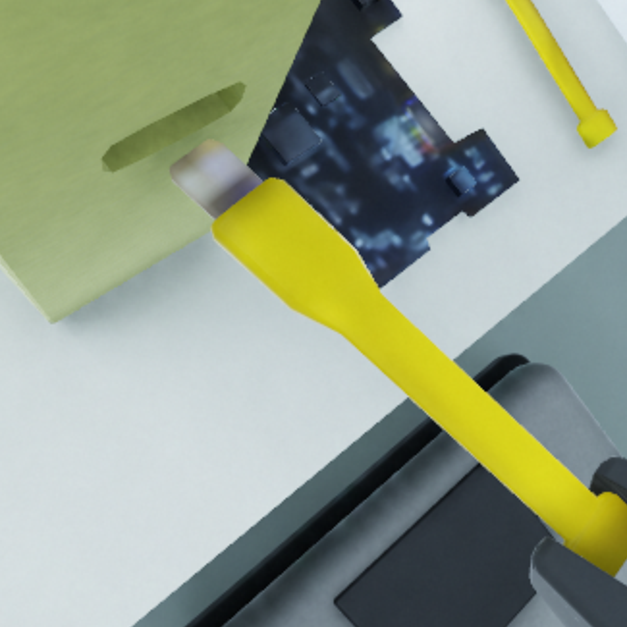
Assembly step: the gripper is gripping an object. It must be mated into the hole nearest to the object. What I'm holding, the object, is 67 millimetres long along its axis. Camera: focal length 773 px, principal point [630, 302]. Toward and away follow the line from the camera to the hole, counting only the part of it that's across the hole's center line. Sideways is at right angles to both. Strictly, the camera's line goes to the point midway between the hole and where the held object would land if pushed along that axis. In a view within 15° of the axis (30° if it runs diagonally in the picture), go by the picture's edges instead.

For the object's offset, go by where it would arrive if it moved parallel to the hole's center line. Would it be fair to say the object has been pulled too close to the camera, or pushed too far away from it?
pushed

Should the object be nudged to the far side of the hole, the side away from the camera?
No

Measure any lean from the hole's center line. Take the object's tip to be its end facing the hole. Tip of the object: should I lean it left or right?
Right.

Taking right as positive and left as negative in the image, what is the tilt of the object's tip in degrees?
-8°

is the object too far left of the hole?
yes
